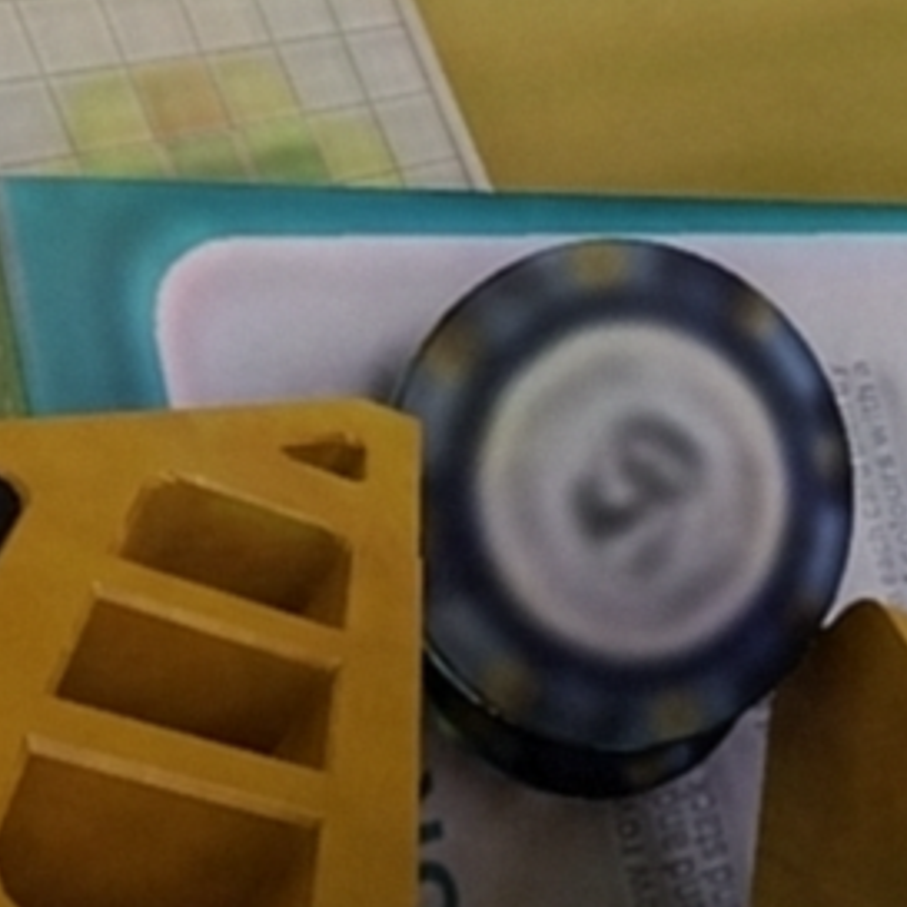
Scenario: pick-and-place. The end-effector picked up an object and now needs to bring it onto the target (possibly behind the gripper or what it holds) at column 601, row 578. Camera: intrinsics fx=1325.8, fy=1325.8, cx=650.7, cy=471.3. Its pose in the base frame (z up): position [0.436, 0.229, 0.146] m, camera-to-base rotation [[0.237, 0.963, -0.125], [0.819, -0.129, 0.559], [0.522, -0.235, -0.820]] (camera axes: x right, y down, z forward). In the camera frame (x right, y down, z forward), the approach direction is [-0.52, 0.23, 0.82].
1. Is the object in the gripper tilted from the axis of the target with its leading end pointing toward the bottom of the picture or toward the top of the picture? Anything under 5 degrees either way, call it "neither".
Up

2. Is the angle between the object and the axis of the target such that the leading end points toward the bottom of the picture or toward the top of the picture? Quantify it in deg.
Up, 7 degrees

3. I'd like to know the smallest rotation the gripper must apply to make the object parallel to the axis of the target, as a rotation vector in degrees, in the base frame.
[-11, -9, 0]

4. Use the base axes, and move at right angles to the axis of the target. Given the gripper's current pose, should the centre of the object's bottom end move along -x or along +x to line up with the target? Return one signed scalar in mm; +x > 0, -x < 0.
5.2

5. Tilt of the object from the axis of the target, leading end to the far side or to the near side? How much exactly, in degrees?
Far side, 12 degrees

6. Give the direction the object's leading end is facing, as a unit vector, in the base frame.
[-0.16, 0.18, -0.97]

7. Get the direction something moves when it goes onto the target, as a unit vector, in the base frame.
[0.00, 0.00, -1.00]

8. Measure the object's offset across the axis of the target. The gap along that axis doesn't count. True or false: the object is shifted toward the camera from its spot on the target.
True

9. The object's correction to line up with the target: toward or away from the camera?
Away
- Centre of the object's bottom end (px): (622, 493)
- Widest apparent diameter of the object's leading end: 500 px
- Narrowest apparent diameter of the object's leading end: 462 px
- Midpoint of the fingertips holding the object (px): (616, 550)
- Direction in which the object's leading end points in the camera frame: [-0.39, 0.05, 0.92]
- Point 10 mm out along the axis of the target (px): (658, 558)
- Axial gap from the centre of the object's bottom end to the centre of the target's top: 17.1 mm
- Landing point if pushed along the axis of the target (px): (527, 534)
